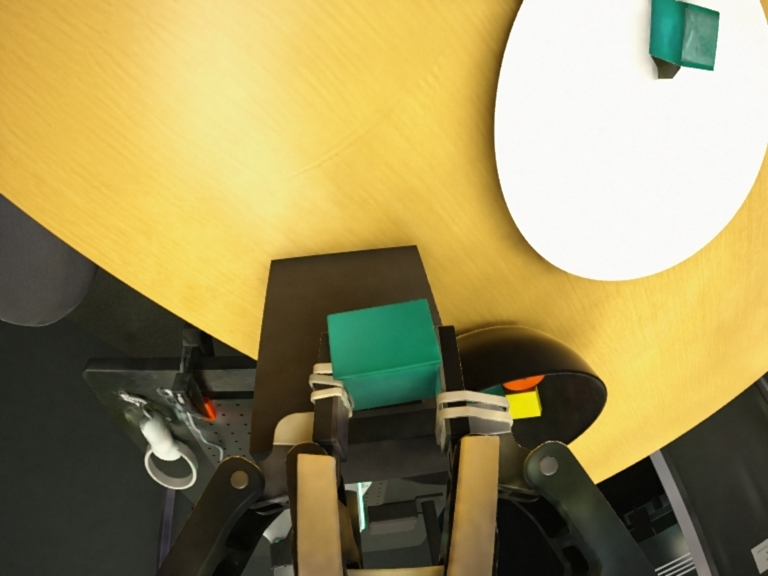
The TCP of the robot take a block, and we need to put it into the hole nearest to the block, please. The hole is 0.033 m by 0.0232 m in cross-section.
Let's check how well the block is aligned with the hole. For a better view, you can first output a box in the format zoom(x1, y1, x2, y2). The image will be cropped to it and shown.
zoom(310, 290, 500, 480)
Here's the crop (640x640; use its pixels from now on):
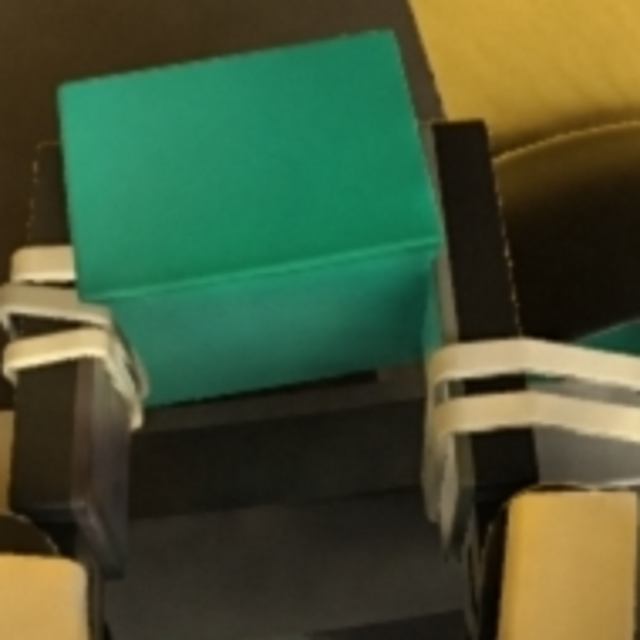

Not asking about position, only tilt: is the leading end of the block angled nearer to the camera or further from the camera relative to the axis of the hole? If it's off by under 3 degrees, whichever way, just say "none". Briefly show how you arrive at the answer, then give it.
If it were straight, the block would be seen about 35° from end-on
It's seen about 21° from end-on
Its tail end leans 35 - 21 = 14° nearer to the camera, so its leading end points further from the camera
So: Further

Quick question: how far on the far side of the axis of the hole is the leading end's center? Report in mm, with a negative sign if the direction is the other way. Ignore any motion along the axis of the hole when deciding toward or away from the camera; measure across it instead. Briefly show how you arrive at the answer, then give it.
Leading end at (265, 292), hole at (246, 313)
Gap along the axis ≈ 6.9 mm
Pushed straight in, it lands at (266, 326)
Its miss has a component of 13.8 px nearer to the camera
Scale that way ≈ 7.04 px/mm
Offset = 13.8 / 7.04 = 2.0 mm
So: -2.0

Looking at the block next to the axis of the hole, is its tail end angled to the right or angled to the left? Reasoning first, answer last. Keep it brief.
Leading end at (265, 292)
30 mm back along its center line: (243, 179)
If it were straight, that would be at (260, 110)
The difference has a component of 19.0 px to the left
At about 10.71 px/mm, that's 19.0 / 10.71 = 1.8 mm
Its tail end leans asin(1.8 / 30) = 3° that way, so its leading end points to the right
So: Left

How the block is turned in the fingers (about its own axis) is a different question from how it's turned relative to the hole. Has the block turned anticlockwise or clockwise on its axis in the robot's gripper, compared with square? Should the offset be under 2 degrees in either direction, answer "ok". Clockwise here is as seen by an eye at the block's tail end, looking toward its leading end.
Anticlockwise
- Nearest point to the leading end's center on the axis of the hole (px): (244, 279)
